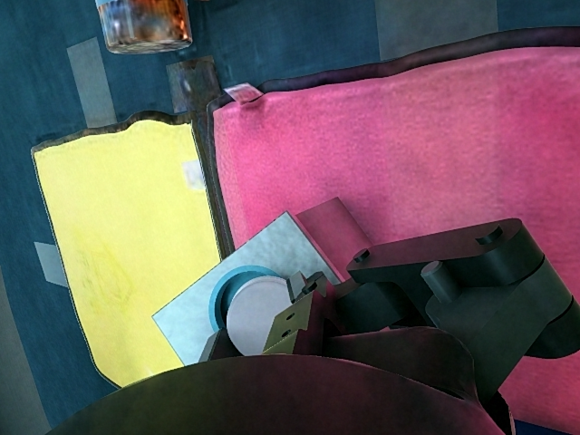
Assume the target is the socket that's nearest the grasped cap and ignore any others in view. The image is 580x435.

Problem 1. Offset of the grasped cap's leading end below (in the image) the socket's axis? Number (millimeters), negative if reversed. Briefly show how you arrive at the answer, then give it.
Leading end at [267, 314], socket at [251, 309]
Gap along the axis ≈ 5.8 mm
Pushed straight in, it lands at [270, 312]
Its miss has a component of 2.1 px toward the bottom of the picture
Scale that way ≈ 2.31 px/mm
Offset = 2.1 / 2.31 = 0.9 mm
Answer: +0.9
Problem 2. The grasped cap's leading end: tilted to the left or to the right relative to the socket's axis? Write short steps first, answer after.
Leading end at [267, 314]
10 mm back along its center line: [267, 319]
If it were straight, that would be at [263, 317]
The difference has a component of 4.4 px to the right
At about 2.43 px/mm, that's 4.4 / 2.43 = 1.8 mm
Its rear end leans asin(1.8 / 10) = 10° that way, so its leading end points to the left
Answer: left
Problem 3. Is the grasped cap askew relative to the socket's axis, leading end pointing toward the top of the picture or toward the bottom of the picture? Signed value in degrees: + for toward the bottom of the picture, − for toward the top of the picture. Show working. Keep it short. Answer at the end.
Leading end at [267, 314]
10 mm back along its center line: [267, 319]
If it were straight, that would be at [263, 317]
The difference has a component of 2.1 px toward the bottom of the picture
At about 2.52 px/mm, that's 2.1 / 2.52 = 0.8 mm
Its rear end leans asin(0.8 / 10) = 5° that way, so its leading end points toward the top of the picture
Answer: -5
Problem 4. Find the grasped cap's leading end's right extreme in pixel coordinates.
[306, 313]
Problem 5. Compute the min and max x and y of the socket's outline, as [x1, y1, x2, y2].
[214, 271, 289, 348]
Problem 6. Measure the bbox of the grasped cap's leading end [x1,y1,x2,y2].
[229, 275, 306, 352]
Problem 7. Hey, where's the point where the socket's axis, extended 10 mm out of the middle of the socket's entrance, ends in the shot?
[245, 312]
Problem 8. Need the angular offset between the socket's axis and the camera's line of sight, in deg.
15°
